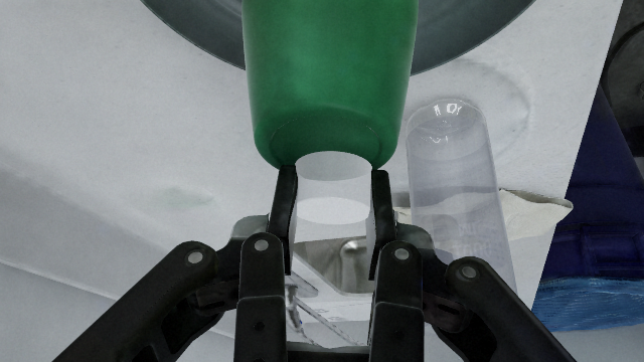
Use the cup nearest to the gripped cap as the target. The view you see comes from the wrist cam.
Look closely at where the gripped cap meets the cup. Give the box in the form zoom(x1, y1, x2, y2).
zoom(220, 0, 520, 300)
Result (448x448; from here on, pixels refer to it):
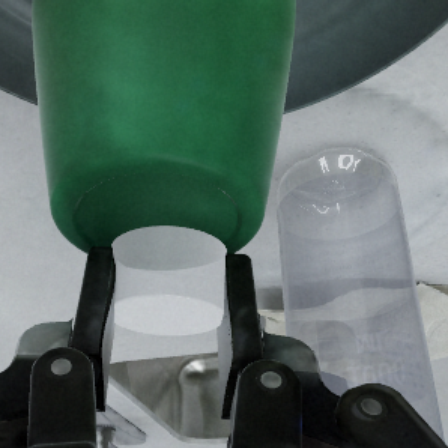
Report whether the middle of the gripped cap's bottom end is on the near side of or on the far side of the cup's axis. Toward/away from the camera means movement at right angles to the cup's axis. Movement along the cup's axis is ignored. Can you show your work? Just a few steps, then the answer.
Leading end at (168, 252), cup at (156, 220)
Gap along the axis ≈ 1.7 mm
Pushed straight on, it lands at (168, 246)
Its miss has a component of 26.0 px to the far side
Scale that way ≈ 2.11 px/mm
Offset = 26.0 / 2.11 = 12.3 mm
Answer: far side
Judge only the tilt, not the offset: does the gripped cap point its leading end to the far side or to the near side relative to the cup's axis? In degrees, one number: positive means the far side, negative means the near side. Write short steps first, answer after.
If it were straight, the gripped cap would be seen about 60° from end-on
It's seen about 65° from end-on
Its tail end leans 65 - 60 = 5° to the far side, so its leading end points to the near side
Answer: -5
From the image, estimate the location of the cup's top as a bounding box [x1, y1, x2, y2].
[49, 152, 265, 271]
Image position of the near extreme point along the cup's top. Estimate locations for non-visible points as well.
(157, 152)
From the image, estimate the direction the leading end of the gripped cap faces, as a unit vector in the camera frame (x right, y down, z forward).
[0.05, -0.92, 0.39]
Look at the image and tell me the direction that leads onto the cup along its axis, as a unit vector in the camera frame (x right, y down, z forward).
[0.03, -0.88, 0.48]
